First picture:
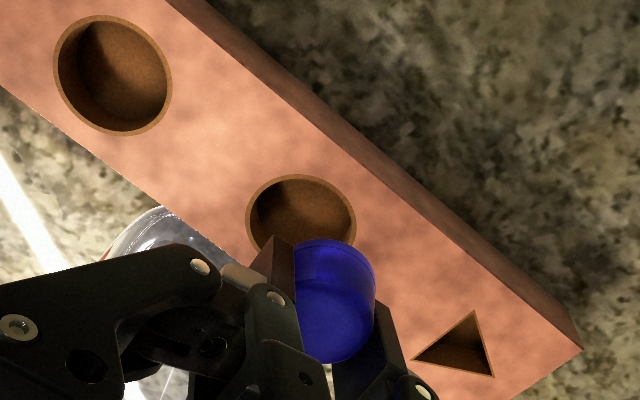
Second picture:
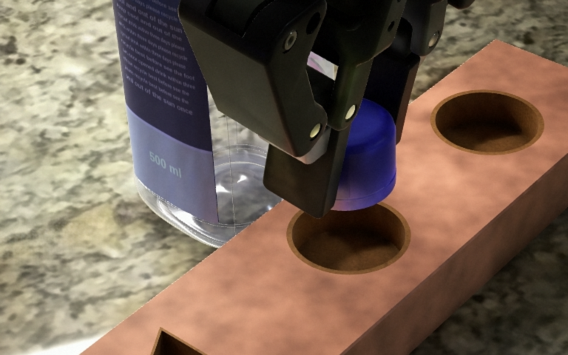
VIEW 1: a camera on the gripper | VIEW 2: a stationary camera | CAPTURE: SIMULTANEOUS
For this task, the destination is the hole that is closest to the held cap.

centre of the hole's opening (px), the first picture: (300, 225)
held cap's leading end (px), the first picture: (325, 281)
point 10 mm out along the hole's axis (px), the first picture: (296, 239)
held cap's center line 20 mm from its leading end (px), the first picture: (318, 323)
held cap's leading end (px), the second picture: (344, 179)
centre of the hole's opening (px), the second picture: (348, 233)
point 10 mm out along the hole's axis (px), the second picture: (348, 209)
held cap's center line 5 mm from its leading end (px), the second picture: (344, 166)
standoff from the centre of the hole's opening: 3.08 cm
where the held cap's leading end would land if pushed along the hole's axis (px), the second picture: (343, 257)
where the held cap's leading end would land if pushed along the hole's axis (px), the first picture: (333, 231)
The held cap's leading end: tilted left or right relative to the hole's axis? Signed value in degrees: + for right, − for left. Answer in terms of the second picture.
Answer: 1
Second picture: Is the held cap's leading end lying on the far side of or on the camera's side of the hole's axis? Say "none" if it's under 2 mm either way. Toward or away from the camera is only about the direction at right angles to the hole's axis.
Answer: camera's side
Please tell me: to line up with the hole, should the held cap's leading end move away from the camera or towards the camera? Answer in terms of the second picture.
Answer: away
